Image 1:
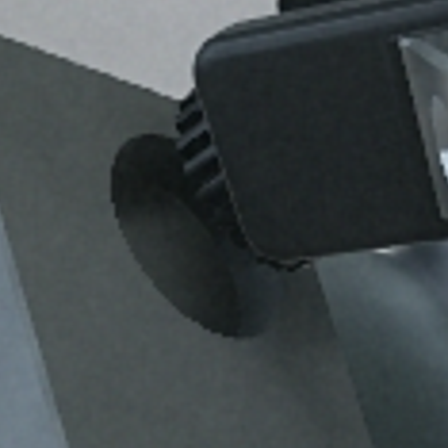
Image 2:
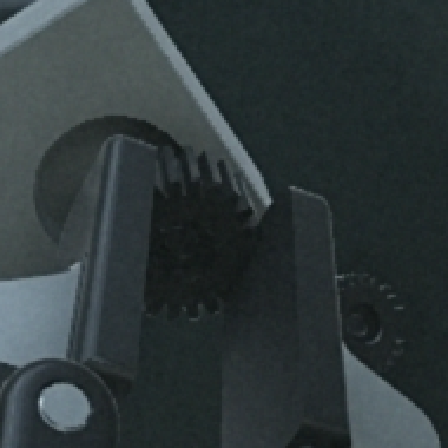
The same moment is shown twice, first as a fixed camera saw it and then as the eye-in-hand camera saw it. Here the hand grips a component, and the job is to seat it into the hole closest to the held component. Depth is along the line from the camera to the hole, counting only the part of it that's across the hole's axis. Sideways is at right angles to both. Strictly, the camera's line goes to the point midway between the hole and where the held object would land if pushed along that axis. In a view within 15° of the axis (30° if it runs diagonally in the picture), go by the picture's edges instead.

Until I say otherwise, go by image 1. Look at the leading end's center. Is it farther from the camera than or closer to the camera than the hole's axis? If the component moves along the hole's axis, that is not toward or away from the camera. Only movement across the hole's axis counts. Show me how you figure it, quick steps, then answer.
Image 1: leading end at (247, 183), hole at (202, 236)
Image 2: leading end at (176, 213), hole at (114, 192)
Let g be the gap along the axis, d the offset away from image 1's camera, and s the offset downward in image 1
s ≈ -1.7 mm
In image 1 it looks 7.5 mm out along the axis: 0.82 g + 0.57 d = 7.5
In image 2 it looks 8.8 mm across the axis (right is positive): 0.9 d - 0.44 s = 8.8
Solving: g = 2.9 mm, d = 8.9 mm
Answer: Farther
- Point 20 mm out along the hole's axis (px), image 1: (336, 140)
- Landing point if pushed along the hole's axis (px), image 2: (174, 205)
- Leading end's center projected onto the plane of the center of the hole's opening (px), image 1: (229, 196)
